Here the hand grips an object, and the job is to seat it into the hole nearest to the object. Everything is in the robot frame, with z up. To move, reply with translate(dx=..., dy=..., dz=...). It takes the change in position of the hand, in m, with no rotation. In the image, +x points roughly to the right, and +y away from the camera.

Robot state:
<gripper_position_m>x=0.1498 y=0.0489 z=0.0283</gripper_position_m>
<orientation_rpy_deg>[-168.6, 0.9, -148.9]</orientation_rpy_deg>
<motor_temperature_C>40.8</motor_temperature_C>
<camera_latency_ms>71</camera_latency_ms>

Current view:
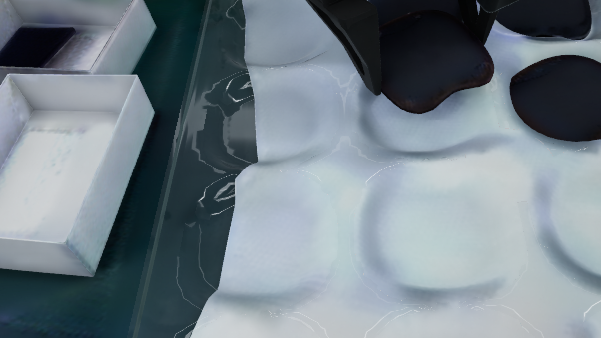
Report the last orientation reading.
[-168.6, 0.9, -148.9]
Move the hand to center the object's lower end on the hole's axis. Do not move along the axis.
translate(dx=-0.0077, dy=-0.0180, dz=0.0000)
